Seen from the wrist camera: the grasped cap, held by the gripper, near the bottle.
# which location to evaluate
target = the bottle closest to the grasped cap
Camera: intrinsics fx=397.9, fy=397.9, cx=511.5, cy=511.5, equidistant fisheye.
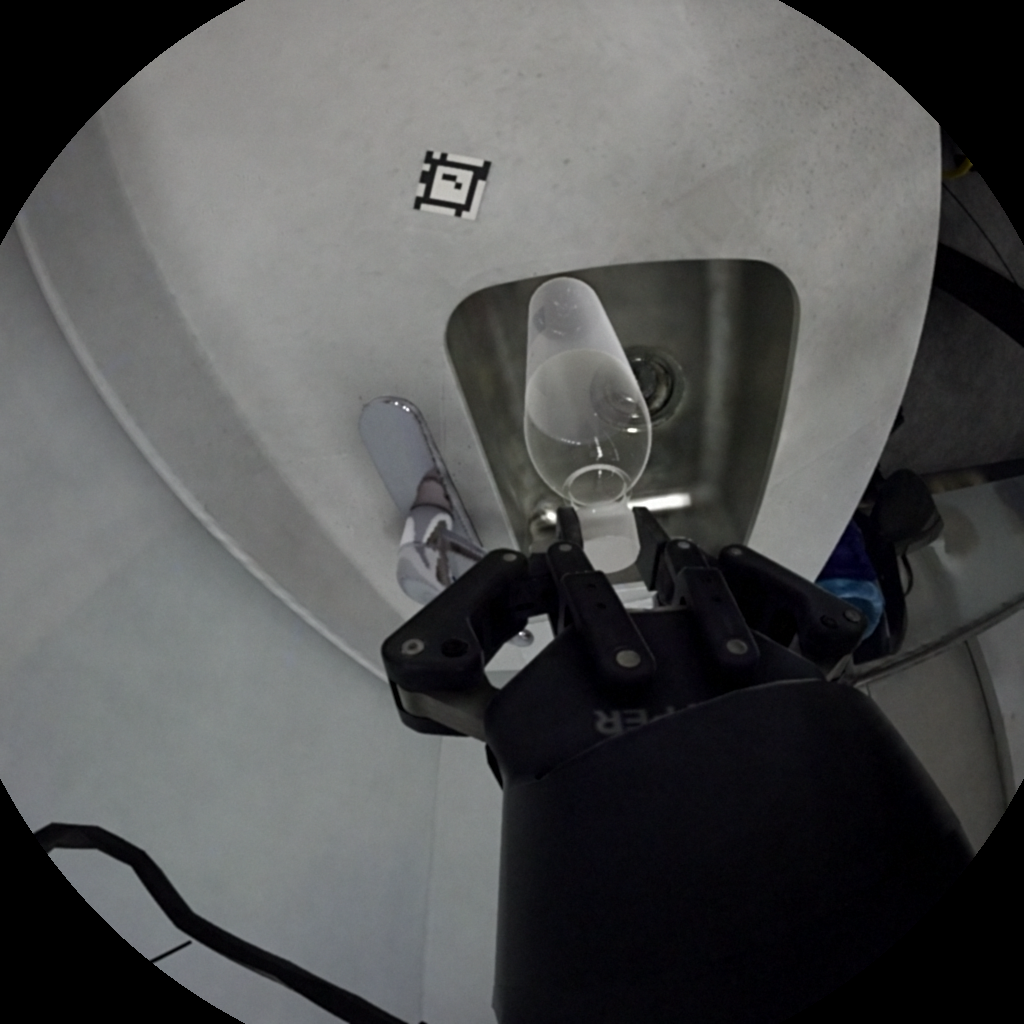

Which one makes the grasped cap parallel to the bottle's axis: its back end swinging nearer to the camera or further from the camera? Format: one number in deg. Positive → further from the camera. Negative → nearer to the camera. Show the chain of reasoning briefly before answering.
If it were straight, the grasped cap would be seen about 50° from end-on
It's seen about 54° from end-on
Its back end leans 54 - 50 = 4° further from the camera, so its leading end points nearer to the camera
Final answer: -4
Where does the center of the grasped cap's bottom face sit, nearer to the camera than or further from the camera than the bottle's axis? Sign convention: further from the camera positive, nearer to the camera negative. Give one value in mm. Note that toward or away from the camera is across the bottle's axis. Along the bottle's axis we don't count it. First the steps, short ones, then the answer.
Leading end at [601, 522], bottle at [597, 494]
Gap along the axis ≈ 17.7 mm
Pushed straight on, it lands at [597, 494]
Its miss has a component of 0.0 px further from the camera
Scale that way ≈ 1.49 px/mm
Offset = 0.0 / 1.49 = 0.0 mm
Final answer: 0.0
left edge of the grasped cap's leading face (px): [568, 527]
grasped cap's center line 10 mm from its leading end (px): [603, 541]
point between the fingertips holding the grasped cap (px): [600, 525]
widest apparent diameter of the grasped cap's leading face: 67 px
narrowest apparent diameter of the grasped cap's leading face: 39 px
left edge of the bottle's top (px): [563, 499]
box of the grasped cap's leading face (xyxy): [568, 501, 634, 541]
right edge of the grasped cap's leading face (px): [634, 517]
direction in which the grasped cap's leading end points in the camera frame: [0.02, -0.79, 0.62]
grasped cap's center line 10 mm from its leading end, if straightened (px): [603, 540]
